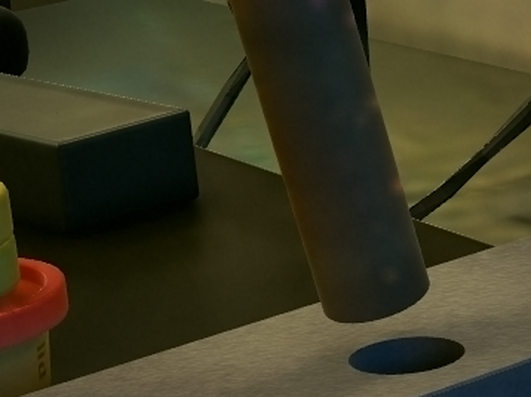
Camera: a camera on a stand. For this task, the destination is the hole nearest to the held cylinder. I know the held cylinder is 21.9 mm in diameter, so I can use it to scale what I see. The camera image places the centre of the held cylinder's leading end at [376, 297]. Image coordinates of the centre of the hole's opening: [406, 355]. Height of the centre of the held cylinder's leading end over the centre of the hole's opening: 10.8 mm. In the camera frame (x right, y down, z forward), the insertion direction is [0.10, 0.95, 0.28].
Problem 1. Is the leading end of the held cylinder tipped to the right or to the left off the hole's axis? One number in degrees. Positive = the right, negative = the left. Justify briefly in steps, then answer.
Leading end at [376, 297]
50 mm back along its center line: [309, 69]
If it were straight, that would be at [351, 51]
The difference has a component of 43.3 px to the left
At about 5.19 px/mm, that's 43.3 / 5.19 = 8.3 mm
Its top leans asin(8.3 / 50) = 10° that way, so its leading end points to the right
=> 10
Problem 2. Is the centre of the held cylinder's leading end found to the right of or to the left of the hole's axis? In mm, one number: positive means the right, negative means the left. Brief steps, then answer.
Leading end at [376, 297], hole at [406, 355]
Gap along the axis ≈ 10.8 mm
Pushed straight in, it lands at [381, 348]
Its miss has a component of 24.0 px to the left
Scale that way ≈ 5.03 px/mm
Offset = 24.0 / 5.03 = 4.8 mm
=> -4.8
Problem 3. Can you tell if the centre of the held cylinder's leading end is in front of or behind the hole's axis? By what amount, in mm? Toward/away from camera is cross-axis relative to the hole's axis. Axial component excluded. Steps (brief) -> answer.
Leading end at [376, 297], hole at [406, 355]
Gap along the axis ≈ 10.8 mm
Pushed straight in, it lands at [381, 348]
Its miss has a component of 9.3 px away from the viewer
Scale that way ≈ 1.55 px/mm
Offset = 9.3 / 1.55 = 6.0 mm
=> 6.0 mm behind
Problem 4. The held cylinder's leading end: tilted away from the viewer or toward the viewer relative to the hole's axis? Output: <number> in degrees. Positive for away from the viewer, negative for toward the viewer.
8
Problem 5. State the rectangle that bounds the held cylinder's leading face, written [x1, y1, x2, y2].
[323, 270, 429, 323]
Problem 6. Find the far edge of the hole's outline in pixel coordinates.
[404, 337]
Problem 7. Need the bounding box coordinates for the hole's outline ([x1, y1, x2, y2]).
[348, 336, 465, 374]
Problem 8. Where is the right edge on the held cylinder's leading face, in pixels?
[430, 283]
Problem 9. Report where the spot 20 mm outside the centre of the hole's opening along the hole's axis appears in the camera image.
[397, 258]
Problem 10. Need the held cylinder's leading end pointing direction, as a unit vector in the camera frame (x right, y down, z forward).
[0.27, 0.88, 0.40]
